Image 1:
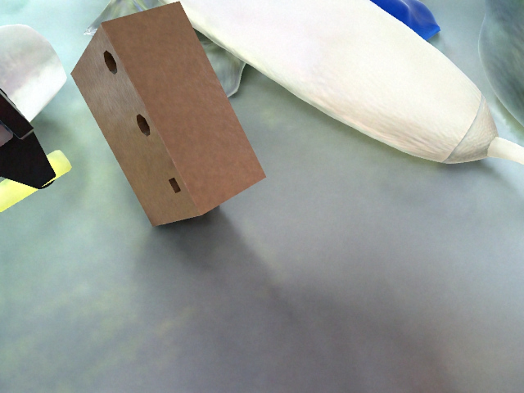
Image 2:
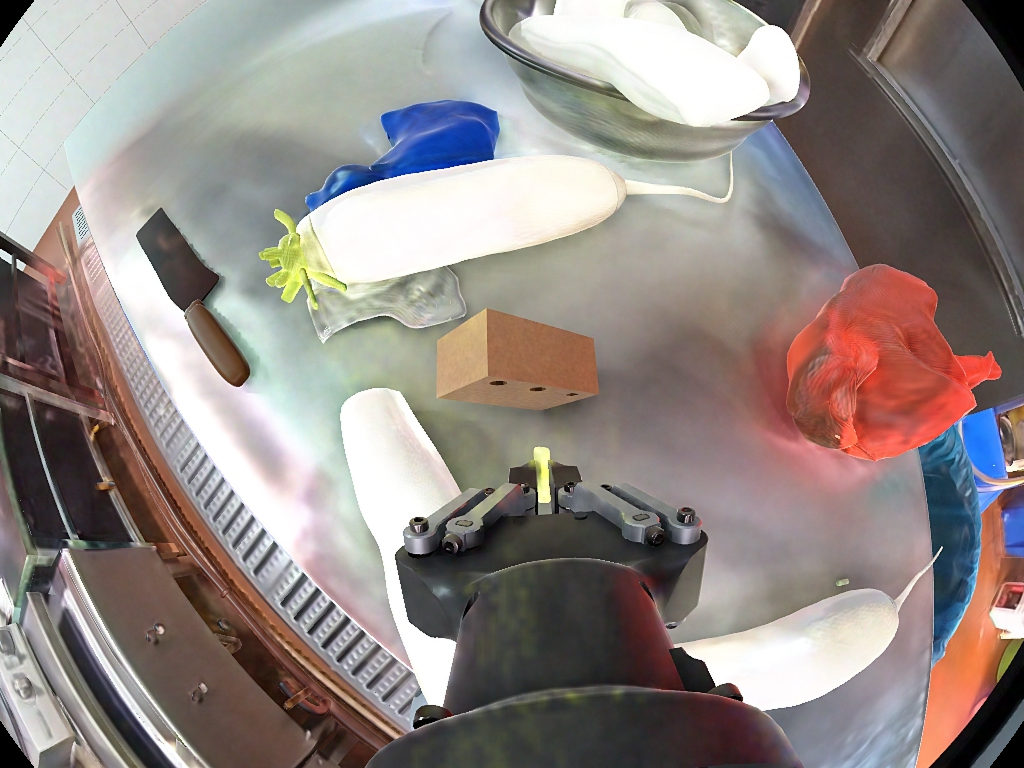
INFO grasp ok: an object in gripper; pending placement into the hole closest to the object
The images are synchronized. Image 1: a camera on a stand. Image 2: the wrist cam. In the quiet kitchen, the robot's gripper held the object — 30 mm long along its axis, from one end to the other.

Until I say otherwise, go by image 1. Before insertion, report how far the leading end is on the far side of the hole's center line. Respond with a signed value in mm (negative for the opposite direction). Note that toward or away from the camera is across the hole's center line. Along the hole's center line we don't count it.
0
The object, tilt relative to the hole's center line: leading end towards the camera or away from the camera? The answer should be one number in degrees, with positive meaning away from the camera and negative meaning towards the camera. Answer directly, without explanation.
-9
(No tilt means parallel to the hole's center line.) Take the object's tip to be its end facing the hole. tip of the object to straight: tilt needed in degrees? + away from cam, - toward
+9°
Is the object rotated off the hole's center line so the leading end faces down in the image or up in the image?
Up
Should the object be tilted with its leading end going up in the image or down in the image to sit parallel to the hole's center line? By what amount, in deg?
8° down
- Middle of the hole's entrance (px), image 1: (143, 125)
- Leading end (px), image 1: (67, 157)
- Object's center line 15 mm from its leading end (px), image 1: (28, 180)
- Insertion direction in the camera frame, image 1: [0.72, -0.44, 0.54]
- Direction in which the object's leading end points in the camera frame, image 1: [0.74, -0.56, 0.38]
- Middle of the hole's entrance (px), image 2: (537, 389)
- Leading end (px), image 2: (541, 447)
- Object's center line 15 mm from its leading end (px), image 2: (541, 474)
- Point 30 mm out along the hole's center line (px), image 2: (540, 443)
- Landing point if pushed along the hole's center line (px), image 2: (537, 389)
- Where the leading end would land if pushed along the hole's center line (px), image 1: (143, 125)
